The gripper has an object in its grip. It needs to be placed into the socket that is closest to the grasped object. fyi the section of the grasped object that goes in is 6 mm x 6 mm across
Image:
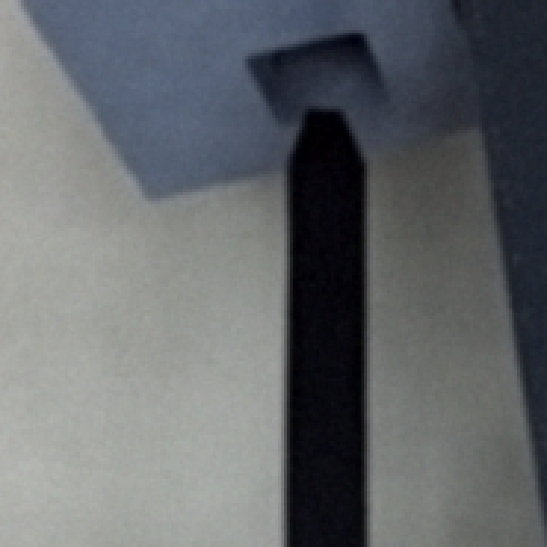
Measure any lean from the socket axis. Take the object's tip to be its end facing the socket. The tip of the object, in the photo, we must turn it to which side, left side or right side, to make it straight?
left

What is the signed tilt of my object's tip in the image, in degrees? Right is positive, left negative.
4°

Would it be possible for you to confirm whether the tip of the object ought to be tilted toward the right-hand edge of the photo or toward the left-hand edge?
It ought to be tilted toward the left-hand edge.

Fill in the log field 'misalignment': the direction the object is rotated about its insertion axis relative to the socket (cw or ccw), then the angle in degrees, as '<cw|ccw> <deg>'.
cw 21

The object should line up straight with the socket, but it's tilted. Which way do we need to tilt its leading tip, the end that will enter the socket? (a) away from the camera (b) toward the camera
b

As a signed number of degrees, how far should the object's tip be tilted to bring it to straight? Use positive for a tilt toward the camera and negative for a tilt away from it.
+6°

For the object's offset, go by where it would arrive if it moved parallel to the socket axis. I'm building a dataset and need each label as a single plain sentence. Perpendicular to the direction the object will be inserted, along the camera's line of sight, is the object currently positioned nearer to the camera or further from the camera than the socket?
It is positioned further from the camera.
